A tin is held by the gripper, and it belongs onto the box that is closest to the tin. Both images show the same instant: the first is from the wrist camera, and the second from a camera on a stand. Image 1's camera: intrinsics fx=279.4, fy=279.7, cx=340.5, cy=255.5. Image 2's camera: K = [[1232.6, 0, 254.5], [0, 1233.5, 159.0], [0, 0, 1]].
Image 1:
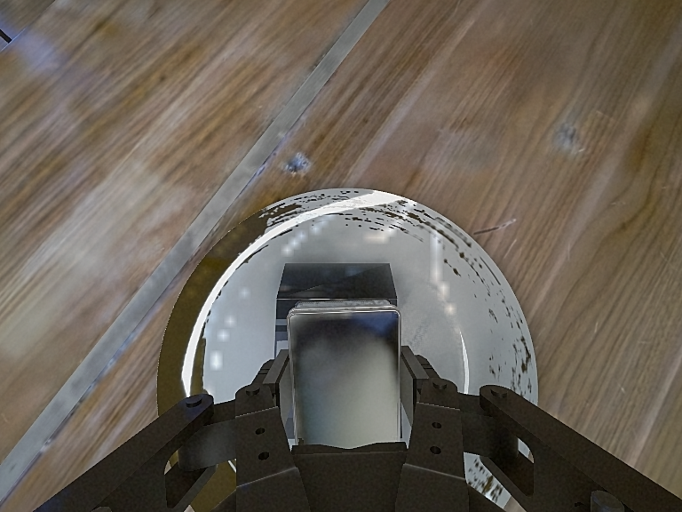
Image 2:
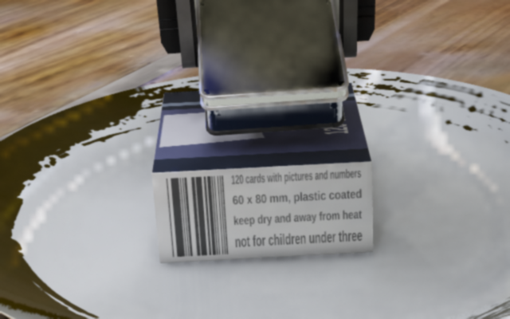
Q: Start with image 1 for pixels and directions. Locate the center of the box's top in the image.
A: (336, 364)

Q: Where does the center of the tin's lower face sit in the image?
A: (344, 362)

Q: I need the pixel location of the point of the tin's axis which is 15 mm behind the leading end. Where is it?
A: (345, 379)

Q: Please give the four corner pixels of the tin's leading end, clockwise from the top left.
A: (294, 299), (391, 296), (390, 419), (302, 422)

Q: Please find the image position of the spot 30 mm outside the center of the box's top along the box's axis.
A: (336, 376)

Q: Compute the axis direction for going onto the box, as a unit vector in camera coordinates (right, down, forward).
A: [0.00, 0.19, 0.98]

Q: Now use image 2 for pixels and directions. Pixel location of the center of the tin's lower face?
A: (269, 66)

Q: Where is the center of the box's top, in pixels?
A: (259, 123)

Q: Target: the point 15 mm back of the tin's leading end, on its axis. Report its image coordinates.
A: (267, 35)

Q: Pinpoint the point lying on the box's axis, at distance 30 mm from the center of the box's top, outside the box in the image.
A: (255, 48)

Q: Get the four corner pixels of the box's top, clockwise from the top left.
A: (163, 91), (352, 81), (372, 161), (150, 172)

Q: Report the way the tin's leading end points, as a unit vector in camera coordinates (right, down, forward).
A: [0.04, 0.71, 0.70]

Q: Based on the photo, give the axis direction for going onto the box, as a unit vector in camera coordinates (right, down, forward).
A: [0.05, 0.92, 0.39]

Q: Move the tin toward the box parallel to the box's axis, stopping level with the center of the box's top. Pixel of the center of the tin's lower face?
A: (271, 117)

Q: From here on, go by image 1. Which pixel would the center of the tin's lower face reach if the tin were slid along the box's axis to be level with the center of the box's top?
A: (344, 355)

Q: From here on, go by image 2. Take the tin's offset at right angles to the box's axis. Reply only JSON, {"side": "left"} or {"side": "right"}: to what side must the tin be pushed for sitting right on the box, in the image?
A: {"side": "left"}

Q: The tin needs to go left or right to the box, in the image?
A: Left

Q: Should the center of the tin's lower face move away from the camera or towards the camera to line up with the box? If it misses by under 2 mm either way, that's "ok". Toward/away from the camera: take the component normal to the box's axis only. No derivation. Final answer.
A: towards

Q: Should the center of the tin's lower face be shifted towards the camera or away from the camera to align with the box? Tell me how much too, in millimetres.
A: 5.3 mm towards

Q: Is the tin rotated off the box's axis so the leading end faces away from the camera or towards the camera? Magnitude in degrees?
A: 21° away

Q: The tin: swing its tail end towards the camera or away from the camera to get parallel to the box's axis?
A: away

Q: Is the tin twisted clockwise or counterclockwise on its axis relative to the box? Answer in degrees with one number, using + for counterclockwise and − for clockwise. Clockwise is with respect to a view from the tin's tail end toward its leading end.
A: 2

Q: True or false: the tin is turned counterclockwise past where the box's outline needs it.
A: True

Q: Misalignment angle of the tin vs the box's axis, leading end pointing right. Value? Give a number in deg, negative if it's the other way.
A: 0

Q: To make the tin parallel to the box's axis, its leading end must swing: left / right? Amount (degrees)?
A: 0°
